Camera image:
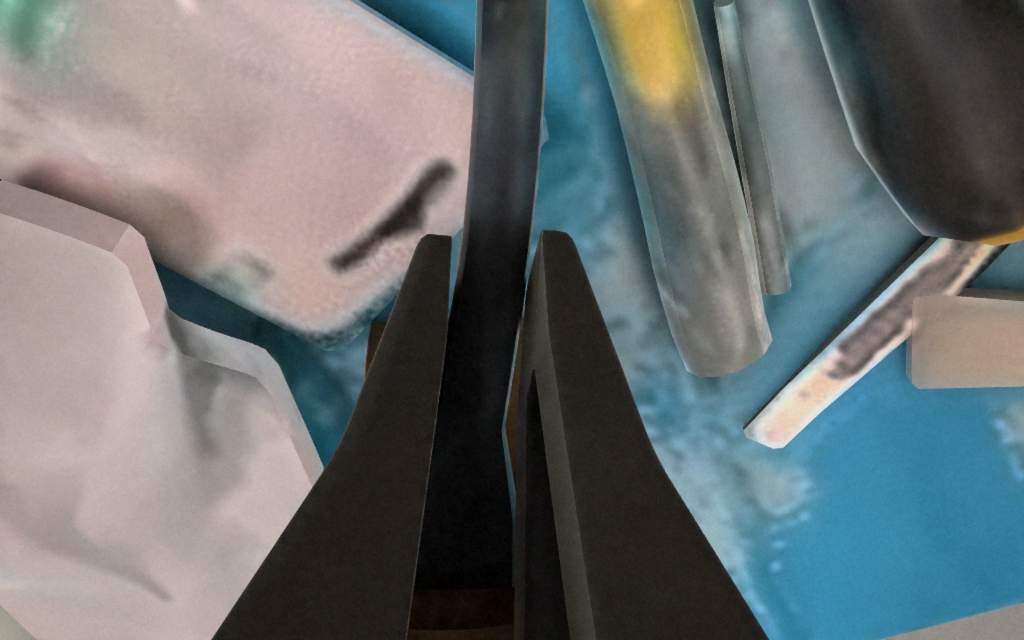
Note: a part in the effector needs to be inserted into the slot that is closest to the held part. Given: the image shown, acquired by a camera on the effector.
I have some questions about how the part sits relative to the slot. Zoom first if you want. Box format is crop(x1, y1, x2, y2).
crop(100, 40, 700, 640)
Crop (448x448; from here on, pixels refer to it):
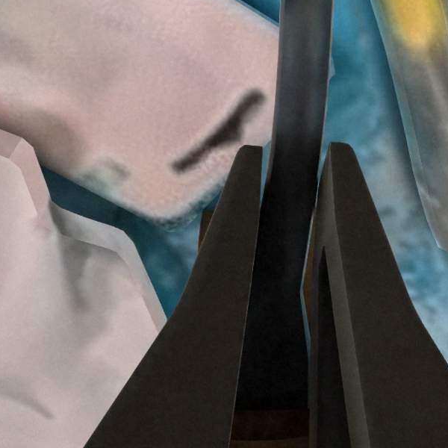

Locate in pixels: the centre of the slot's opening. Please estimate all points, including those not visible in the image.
(266, 418)

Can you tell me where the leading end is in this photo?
(263, 404)

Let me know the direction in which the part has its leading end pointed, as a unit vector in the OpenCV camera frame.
[-0.07, 0.98, 0.20]

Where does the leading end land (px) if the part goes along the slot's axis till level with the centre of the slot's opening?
(263, 418)

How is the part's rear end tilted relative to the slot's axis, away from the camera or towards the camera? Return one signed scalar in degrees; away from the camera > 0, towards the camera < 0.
20

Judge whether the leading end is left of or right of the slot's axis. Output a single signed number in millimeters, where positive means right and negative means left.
0
